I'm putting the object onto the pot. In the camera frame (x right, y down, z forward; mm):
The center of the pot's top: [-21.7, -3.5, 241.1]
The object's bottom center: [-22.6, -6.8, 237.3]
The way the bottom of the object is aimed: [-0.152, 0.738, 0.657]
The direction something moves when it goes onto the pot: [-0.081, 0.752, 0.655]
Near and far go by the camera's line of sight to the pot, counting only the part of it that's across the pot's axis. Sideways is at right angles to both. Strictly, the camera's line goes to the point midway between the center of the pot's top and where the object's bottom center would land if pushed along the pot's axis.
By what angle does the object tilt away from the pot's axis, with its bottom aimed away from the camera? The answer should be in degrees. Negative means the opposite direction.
1
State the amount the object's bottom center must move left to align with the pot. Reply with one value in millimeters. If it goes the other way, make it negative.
-1.4
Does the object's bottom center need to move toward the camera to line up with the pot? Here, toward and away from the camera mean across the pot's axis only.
No
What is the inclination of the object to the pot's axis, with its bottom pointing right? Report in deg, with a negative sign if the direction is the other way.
-4
